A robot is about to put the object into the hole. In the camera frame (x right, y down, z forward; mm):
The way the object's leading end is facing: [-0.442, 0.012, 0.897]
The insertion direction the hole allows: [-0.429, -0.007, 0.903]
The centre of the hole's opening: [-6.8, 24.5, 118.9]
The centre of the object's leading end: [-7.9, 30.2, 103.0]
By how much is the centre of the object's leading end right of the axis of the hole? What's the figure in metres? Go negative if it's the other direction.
-0.008
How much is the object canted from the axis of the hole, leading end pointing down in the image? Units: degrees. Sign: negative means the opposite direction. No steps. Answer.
1
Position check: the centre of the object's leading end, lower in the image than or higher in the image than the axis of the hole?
lower
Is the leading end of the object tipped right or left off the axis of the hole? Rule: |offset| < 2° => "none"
none
